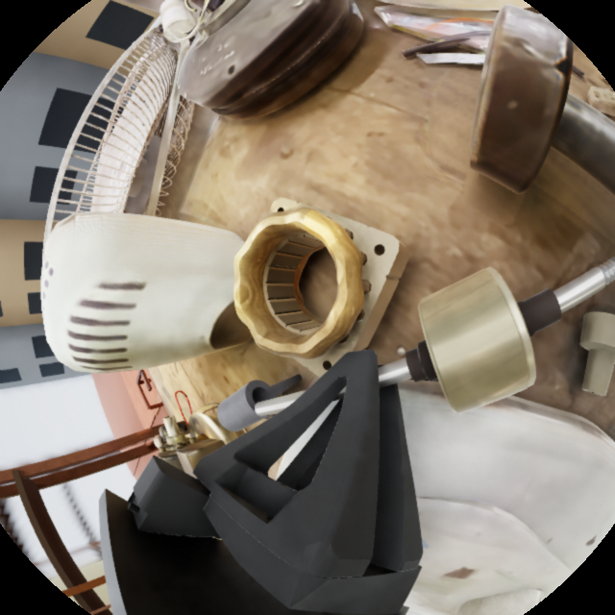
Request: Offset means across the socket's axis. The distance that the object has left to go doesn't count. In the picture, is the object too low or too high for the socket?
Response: It's too low in the picture.

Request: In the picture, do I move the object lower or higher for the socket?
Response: Move it higher in the picture.

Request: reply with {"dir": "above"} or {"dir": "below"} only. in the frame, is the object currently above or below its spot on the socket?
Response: {"dir": "below"}

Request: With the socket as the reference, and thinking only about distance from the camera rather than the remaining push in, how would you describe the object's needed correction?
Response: Further from the camera

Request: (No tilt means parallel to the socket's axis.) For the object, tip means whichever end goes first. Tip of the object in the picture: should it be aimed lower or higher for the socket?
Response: lower

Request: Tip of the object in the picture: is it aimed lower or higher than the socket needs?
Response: higher
